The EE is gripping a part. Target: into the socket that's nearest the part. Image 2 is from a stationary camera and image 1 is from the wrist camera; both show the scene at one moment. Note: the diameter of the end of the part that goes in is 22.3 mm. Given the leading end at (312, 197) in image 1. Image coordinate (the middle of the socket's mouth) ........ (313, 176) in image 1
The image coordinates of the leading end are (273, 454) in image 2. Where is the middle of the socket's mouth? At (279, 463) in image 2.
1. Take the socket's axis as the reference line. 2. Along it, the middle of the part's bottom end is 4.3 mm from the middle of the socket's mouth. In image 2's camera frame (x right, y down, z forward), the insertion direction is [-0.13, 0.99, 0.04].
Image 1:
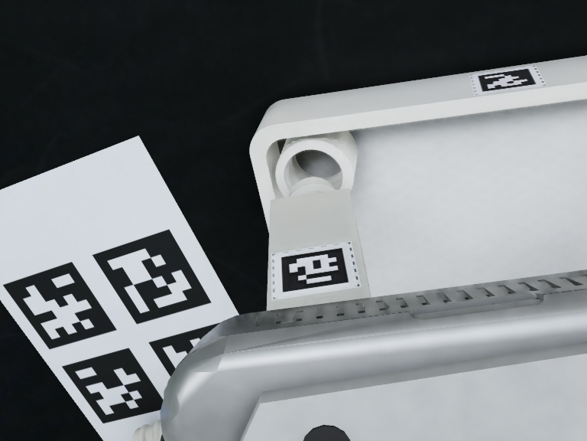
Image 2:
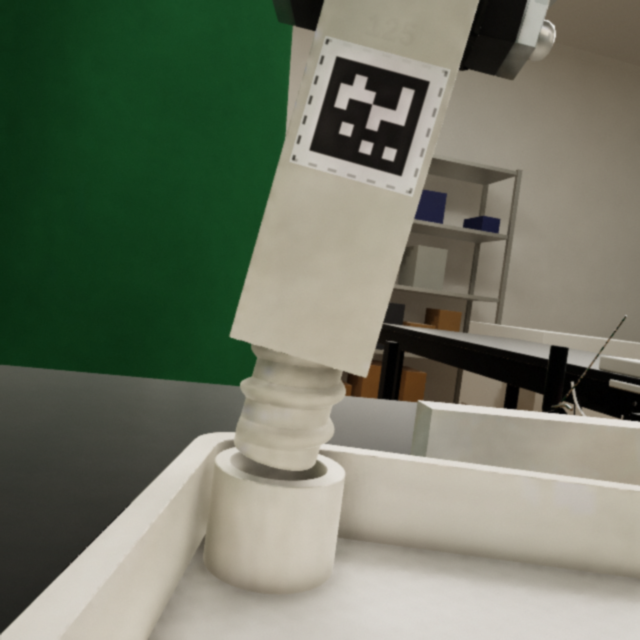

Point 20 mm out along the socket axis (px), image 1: (307, 199)
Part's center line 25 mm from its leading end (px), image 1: (315, 227)
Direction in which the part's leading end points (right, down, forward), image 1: [-0.01, -0.48, 0.88]
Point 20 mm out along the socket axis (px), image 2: (288, 384)
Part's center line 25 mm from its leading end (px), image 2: (303, 353)
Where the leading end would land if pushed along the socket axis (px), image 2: (271, 472)
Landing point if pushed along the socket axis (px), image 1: (313, 193)
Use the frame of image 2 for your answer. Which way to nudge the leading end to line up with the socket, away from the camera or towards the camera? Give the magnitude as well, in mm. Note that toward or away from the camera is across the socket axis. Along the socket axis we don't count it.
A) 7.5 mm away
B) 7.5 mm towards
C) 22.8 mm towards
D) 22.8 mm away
A
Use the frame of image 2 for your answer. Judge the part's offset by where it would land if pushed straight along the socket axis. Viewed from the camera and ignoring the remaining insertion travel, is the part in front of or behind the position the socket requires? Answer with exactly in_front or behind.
in_front
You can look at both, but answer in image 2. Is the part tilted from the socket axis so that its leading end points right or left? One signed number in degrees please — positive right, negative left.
-9
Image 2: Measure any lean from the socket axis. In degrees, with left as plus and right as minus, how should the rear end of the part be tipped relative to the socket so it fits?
+9°
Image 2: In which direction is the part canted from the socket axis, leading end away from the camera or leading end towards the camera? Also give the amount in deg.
2 degrees away
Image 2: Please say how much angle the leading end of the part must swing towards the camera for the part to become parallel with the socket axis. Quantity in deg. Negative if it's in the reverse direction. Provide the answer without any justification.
2
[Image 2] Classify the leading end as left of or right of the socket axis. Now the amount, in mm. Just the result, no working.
1.6 mm left
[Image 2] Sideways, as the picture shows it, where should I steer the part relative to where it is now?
Further right
